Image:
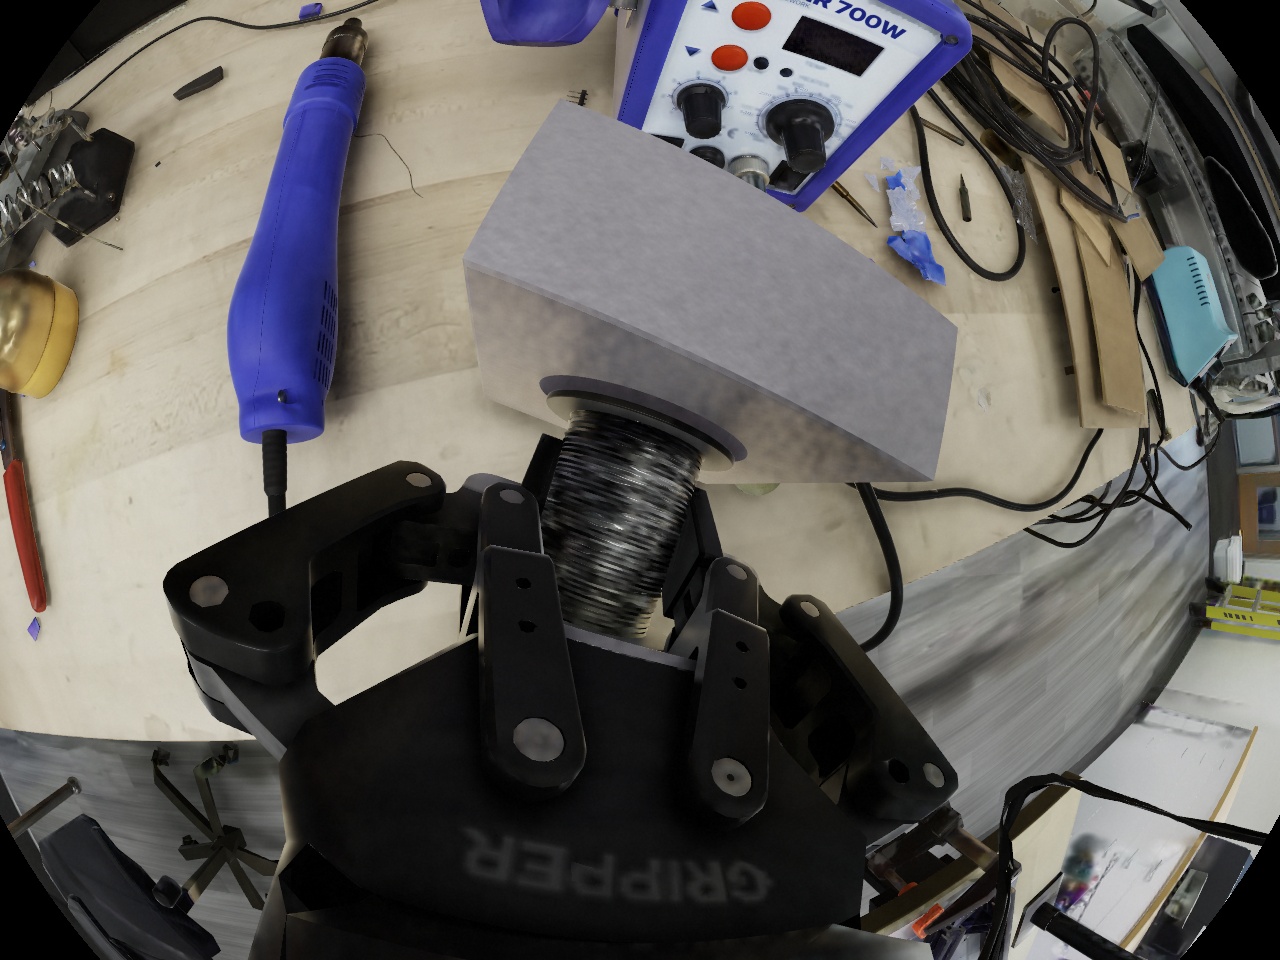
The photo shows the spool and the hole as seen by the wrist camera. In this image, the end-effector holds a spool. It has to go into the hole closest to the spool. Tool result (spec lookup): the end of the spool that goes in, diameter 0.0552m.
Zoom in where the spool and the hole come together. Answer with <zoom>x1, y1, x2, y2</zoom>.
<zoom>460, 310, 810, 660</zoom>
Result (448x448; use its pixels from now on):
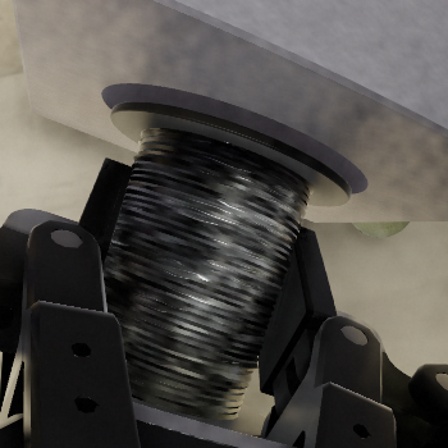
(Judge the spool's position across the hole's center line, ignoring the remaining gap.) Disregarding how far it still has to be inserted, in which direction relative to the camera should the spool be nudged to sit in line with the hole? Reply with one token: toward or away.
toward
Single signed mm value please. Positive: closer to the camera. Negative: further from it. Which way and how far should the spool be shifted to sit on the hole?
6.3
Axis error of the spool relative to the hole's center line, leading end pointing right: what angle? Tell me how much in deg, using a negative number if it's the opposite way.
0
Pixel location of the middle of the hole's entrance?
[233, 144]
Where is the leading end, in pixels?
[231, 154]
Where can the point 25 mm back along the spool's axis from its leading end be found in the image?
[192, 262]
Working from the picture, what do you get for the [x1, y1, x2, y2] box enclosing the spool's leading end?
[112, 100, 352, 199]
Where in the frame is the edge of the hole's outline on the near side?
[245, 108]
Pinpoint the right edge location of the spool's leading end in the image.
[348, 196]
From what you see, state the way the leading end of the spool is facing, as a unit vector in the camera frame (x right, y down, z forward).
[0.33, -0.94, 0.11]
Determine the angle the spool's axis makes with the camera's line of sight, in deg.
78
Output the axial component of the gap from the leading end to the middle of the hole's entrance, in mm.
0.9
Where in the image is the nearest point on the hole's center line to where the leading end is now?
[231, 148]
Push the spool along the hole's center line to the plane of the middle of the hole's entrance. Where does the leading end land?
[232, 150]
